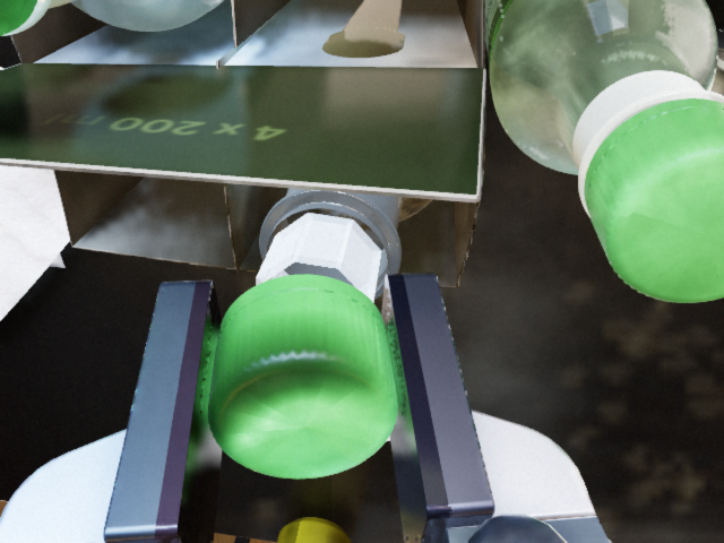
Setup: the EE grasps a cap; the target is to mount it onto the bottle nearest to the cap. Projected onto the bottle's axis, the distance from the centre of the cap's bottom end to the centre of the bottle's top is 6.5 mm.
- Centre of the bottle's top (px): [313, 306]
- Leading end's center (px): [303, 339]
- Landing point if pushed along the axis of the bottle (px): [311, 313]
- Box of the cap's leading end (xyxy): [219, 273, 385, 396]
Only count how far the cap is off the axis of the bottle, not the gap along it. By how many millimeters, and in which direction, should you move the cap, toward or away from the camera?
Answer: 1.6 mm toward the camera
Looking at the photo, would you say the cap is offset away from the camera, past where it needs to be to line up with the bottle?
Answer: Yes
